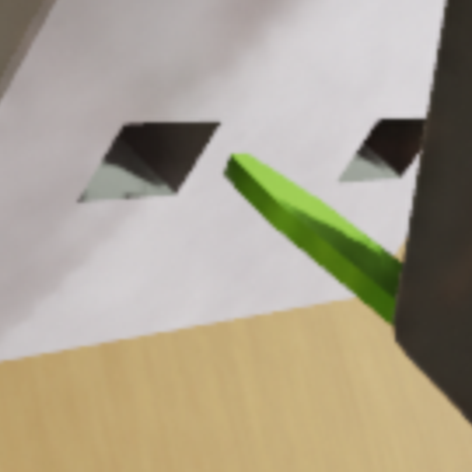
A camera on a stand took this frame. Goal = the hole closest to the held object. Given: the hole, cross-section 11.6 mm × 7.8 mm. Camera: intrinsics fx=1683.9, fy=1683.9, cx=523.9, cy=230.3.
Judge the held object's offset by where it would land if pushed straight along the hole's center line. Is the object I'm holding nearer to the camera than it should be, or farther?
It's farther than it should be.

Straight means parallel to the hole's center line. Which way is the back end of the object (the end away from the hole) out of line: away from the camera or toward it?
Toward it

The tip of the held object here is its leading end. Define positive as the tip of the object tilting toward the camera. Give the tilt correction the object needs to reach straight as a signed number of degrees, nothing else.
4

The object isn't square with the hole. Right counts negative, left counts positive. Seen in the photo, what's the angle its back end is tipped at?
-6°

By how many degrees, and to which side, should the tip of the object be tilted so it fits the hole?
6° to the right

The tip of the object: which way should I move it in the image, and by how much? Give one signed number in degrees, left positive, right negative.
-6°

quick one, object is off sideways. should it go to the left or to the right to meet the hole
to the left

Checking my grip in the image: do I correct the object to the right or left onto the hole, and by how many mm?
Left, 4.5 mm
